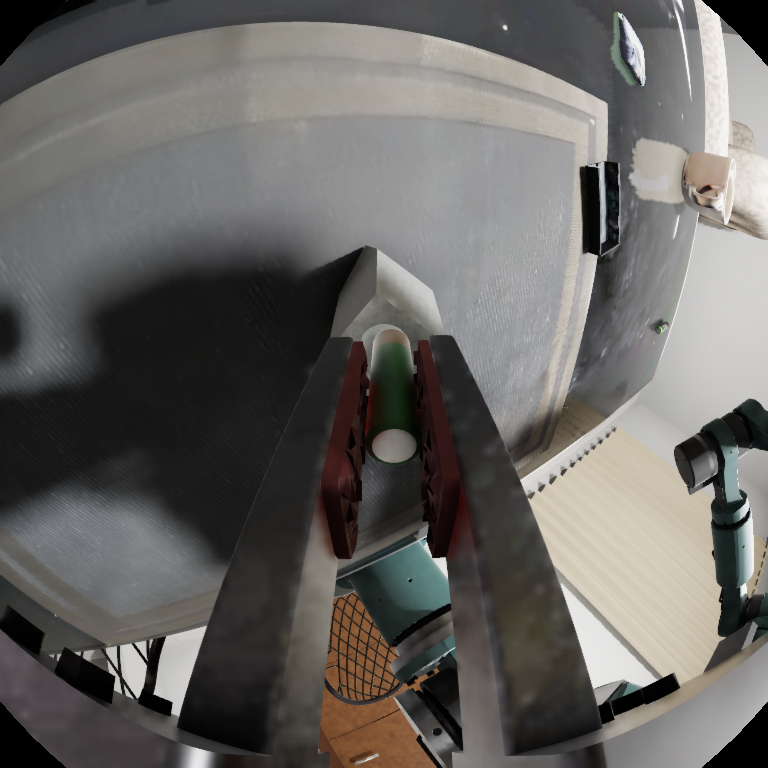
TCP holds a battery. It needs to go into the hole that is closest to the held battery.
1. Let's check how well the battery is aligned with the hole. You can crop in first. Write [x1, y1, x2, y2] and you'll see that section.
[260, 250, 480, 470]
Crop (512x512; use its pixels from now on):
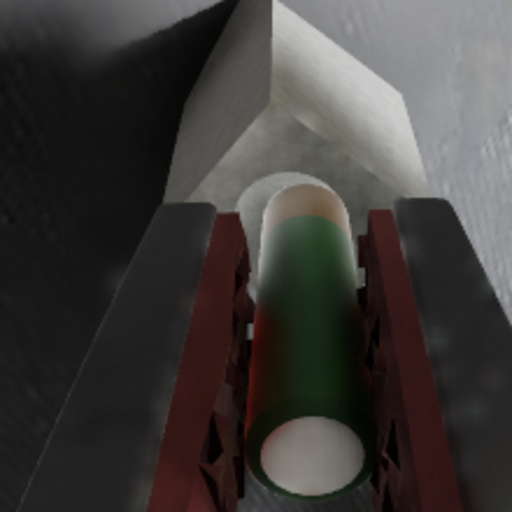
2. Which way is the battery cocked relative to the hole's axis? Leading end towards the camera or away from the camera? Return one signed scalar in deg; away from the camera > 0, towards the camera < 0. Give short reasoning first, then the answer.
If it were straight, the battery would be seen about 34° from end-on
It's seen about 23° from end-on
Its back end leans 34 - 23 = 11° towards the camera, so its leading end points away from the camera
Final answer: 11
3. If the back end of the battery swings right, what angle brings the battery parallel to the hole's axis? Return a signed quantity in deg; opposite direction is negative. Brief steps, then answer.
Leading end at [305, 217]
30 mm back along its center line: [309, 352]
If it were straight, that would be at [314, 399]
The difference has a component of 3.5 px left
At about 11.01 px/mm, that's 3.5 / 11.01 = 0.3 mm
Its back end leans asin(0.3 / 30) = 1° that way, so its leading end points right
Final answer: 1
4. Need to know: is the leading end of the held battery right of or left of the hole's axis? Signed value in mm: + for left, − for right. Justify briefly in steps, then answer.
Leading end at [305, 217], hole at [288, 219]
Gap along the axis ≈ 5.2 mm
Pushed straight in, it lands at [304, 194]
Its miss has a component of 16.3 px right
Scale that way ≈ 7.8 px/mm
Offset = 16.3 / 7.8 = 2.1 mm
Final answer: -2.1
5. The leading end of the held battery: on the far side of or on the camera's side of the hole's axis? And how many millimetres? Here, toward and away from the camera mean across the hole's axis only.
camera's side, 3.8 mm
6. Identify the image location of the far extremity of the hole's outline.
[290, 262]
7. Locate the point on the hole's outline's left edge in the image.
[234, 221]
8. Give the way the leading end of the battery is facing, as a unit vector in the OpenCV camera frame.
[0.01, -0.50, 0.86]
